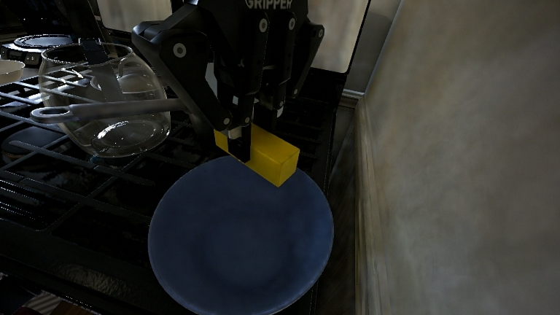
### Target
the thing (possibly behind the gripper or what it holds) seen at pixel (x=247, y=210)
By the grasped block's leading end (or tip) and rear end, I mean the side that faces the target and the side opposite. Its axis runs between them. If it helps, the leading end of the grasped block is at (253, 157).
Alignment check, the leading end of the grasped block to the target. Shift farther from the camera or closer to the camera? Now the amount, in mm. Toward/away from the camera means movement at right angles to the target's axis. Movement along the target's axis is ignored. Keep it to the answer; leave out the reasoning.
closer, 31.3 mm
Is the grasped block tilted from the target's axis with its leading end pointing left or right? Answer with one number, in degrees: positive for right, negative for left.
1
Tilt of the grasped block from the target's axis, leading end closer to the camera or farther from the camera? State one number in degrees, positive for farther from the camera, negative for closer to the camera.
1
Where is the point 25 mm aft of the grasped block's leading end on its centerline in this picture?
(254, 136)
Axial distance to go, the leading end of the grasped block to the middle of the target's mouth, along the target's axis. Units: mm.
40.7 mm
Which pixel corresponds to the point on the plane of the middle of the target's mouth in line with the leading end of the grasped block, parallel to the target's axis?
(253, 185)
